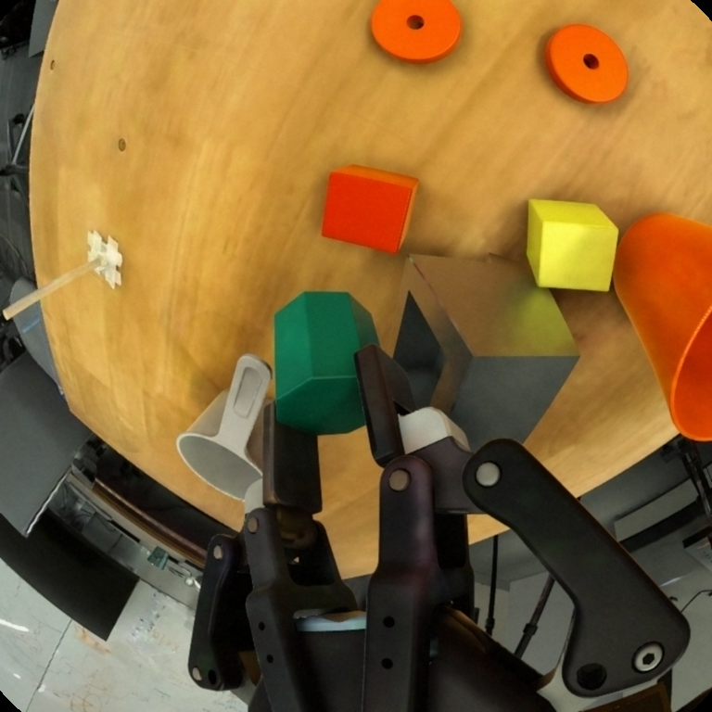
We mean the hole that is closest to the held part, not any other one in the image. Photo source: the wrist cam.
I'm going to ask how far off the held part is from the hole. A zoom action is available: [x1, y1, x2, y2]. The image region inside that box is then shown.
[220, 210, 510, 500]
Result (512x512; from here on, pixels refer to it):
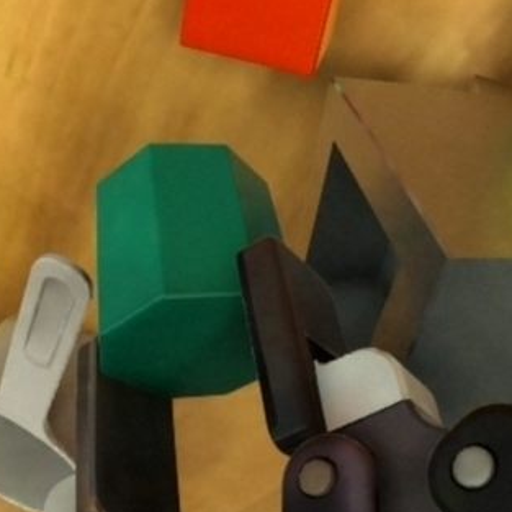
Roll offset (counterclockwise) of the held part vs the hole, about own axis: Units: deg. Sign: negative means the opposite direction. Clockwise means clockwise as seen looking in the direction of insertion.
-11
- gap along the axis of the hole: 13 mm
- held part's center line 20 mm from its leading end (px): [182, 273]
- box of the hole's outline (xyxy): [300, 139, 400, 411]
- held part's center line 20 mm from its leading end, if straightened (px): [182, 271]
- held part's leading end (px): [277, 270]
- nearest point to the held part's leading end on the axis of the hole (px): [280, 273]
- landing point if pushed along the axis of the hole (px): [336, 270]
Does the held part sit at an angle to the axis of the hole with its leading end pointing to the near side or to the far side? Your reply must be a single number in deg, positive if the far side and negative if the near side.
+3
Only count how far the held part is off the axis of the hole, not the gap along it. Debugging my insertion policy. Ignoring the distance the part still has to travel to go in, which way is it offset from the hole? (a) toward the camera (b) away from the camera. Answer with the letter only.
b
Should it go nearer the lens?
Yes
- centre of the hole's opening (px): [339, 273]
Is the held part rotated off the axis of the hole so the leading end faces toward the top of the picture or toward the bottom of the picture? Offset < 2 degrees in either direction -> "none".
none
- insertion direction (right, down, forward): [0.98, 0.00, 0.19]
